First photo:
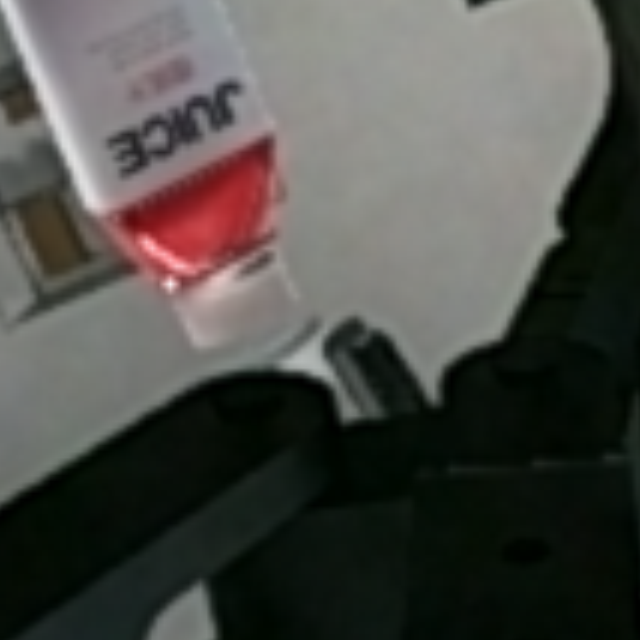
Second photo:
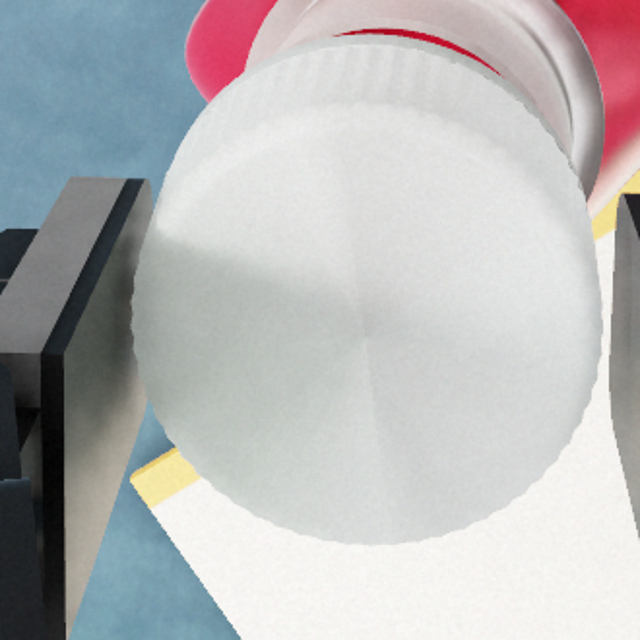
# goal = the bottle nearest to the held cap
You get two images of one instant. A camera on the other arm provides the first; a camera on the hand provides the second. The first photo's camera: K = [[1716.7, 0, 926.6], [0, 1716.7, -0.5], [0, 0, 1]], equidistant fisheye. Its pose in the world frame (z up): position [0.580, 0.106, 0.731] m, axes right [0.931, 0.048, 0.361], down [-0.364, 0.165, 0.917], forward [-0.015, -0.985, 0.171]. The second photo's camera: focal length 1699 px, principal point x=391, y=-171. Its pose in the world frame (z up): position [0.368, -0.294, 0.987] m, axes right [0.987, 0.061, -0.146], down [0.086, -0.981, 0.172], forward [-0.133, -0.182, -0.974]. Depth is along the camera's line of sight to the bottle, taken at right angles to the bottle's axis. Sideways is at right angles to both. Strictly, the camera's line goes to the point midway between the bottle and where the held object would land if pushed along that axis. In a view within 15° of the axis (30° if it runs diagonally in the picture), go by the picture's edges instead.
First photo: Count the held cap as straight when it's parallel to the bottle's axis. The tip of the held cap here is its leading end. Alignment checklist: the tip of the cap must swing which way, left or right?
right
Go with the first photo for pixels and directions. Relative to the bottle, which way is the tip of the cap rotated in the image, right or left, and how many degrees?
Left, 7 degrees
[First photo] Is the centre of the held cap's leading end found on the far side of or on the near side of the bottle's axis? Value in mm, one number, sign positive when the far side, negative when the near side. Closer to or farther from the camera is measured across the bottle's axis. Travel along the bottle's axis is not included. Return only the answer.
+1.7
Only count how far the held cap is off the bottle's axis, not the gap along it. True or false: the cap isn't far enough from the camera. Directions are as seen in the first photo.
False
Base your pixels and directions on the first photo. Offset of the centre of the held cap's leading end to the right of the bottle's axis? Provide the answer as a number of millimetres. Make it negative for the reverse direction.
+0.6
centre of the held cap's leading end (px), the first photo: x=261, y=348
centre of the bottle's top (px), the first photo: x=246, y=321
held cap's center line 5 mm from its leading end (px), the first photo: x=270, y=362
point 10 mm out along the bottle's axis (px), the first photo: x=261, y=351
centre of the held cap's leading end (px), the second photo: x=374, y=241
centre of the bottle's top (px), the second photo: x=392, y=185
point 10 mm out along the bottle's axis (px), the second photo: x=377, y=225
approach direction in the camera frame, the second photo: [0.15, -0.17, 0.97]
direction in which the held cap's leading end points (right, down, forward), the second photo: [0.02, -0.19, 0.98]
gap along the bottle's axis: 9.7 mm
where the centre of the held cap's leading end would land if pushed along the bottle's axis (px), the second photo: x=389, y=202
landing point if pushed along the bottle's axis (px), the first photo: x=247, y=320
